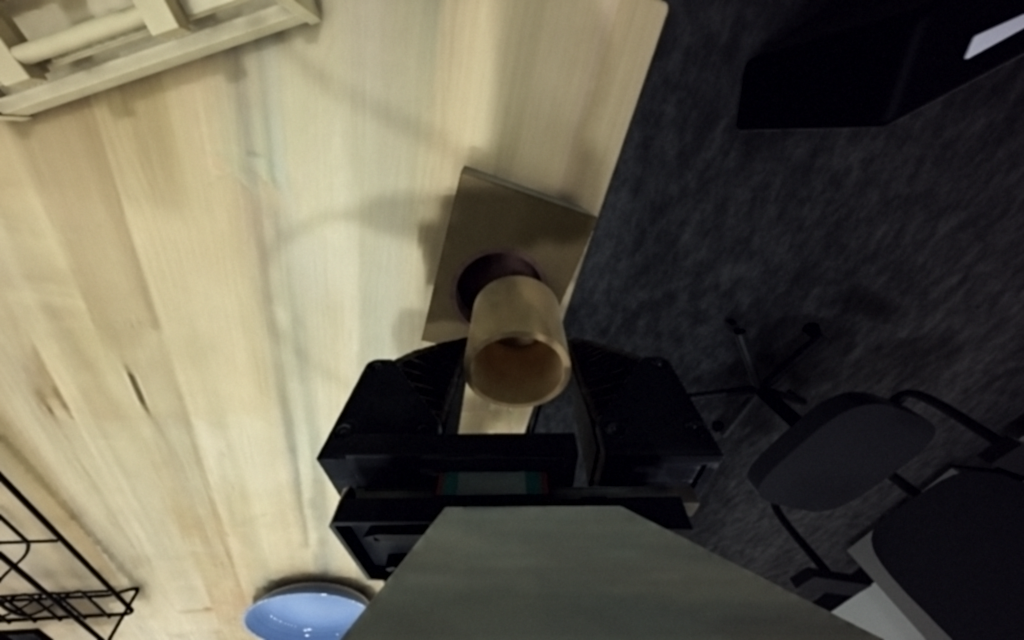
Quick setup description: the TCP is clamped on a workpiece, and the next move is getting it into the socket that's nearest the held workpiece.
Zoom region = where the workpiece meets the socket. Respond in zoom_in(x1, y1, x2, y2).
zoom_in(440, 210, 670, 440)
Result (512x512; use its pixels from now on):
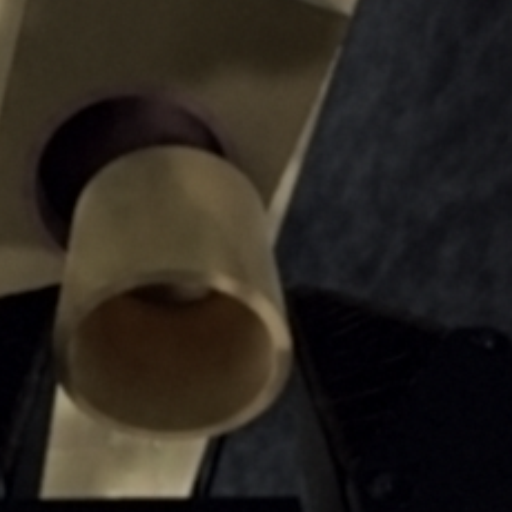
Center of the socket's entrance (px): [133, 190]
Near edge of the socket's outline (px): [117, 96]
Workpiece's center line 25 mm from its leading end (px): [170, 281]
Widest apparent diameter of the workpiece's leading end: 191 px
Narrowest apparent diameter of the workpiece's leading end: 157 px
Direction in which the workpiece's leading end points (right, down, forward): [0.00, -0.59, 0.81]
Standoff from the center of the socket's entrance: 4.9 mm
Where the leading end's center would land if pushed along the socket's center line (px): [168, 222]

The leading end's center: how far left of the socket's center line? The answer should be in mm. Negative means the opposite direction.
-8.9

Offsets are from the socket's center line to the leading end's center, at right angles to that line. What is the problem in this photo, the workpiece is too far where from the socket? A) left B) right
B

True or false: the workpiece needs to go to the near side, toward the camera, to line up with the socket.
True

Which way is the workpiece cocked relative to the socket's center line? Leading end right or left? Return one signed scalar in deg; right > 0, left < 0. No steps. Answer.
6

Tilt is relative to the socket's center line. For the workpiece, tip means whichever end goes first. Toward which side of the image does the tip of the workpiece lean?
Right

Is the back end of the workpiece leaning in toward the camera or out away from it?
away

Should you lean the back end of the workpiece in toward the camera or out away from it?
toward
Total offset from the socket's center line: 15.4 mm
